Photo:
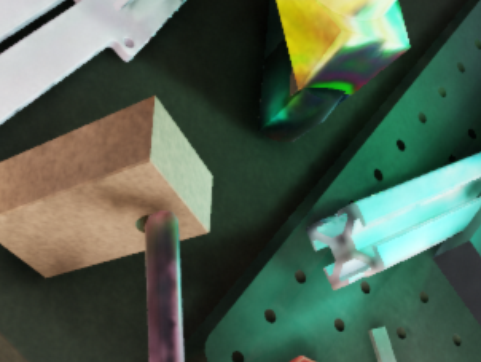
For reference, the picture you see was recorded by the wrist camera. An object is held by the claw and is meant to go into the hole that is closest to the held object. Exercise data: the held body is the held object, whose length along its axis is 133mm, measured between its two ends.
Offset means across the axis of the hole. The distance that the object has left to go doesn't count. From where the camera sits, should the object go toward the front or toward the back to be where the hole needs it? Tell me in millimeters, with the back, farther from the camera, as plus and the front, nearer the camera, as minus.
+8.9 mm

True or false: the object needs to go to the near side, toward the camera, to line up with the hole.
False

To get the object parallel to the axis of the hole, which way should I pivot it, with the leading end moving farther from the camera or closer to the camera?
farther

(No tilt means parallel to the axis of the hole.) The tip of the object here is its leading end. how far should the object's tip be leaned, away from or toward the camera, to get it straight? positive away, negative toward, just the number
+5°
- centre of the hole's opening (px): (153, 224)
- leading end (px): (161, 216)
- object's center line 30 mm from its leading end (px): (165, 321)
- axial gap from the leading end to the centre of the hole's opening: 3.3 mm
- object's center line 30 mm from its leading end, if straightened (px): (154, 317)
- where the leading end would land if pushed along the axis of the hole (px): (162, 206)
